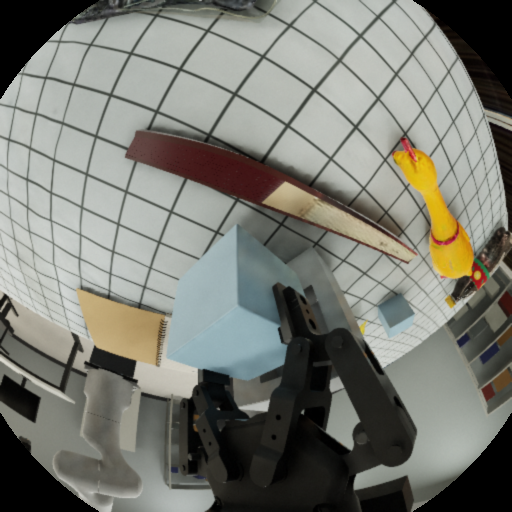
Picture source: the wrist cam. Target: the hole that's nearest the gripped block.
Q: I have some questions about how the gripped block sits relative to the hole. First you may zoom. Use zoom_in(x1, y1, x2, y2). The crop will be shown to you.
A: zoom_in(150, 230, 360, 440)
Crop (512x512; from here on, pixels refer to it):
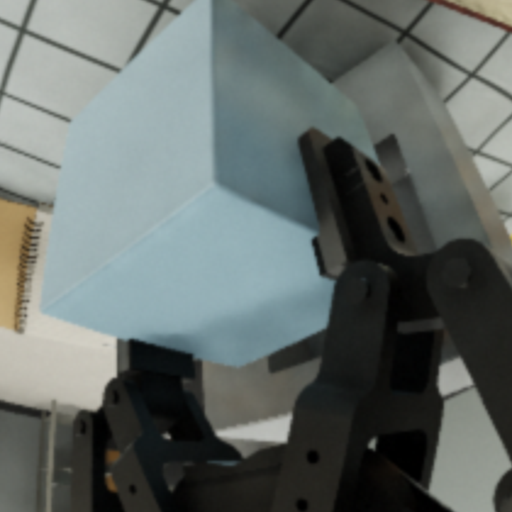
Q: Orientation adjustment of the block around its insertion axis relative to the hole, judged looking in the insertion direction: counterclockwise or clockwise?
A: clockwise
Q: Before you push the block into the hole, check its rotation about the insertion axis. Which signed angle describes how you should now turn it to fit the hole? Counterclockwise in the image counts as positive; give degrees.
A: -2°
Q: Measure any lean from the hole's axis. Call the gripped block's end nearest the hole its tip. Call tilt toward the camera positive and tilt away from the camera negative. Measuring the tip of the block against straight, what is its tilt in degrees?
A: +2°
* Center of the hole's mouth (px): (335, 253)
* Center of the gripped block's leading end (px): (302, 237)
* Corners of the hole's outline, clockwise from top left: (251, 217), (393, 132), (455, 299), (269, 374)
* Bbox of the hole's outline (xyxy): [251, 132, 455, 374]
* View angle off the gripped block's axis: 45 deg
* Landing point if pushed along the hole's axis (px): (334, 255)
